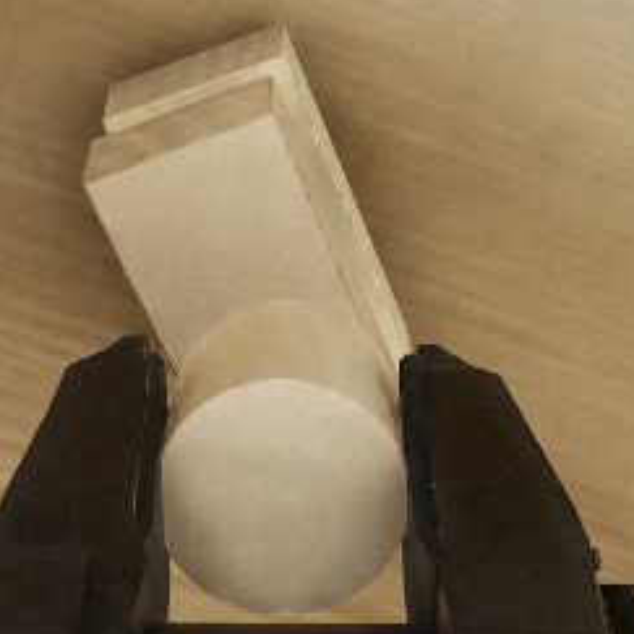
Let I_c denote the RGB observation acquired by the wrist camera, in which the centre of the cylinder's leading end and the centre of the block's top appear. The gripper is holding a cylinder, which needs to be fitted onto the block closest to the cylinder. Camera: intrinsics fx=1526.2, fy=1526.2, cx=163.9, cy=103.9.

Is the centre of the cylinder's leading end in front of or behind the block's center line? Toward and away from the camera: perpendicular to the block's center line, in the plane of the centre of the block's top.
In front
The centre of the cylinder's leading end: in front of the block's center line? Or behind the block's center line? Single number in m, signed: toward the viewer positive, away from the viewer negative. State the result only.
+0.0027
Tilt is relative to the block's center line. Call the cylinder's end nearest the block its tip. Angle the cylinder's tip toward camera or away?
toward
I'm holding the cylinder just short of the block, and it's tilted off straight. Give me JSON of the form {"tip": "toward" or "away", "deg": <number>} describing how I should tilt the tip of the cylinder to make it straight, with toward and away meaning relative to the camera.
{"tip": "toward", "deg": 14}
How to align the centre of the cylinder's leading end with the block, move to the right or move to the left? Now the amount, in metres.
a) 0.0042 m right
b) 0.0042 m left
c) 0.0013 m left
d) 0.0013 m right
b
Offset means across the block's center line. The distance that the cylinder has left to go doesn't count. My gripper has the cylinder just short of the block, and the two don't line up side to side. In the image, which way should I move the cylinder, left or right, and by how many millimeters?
Left, 4.2 mm
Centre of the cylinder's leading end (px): [284, 401]
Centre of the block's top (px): [253, 319]
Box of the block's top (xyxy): [79, 111, 417, 505]
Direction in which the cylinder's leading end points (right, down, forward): [0.08, -0.16, 0.98]
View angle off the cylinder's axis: 20 deg
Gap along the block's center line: 0.0257 m
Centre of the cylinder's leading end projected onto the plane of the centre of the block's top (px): [282, 303]
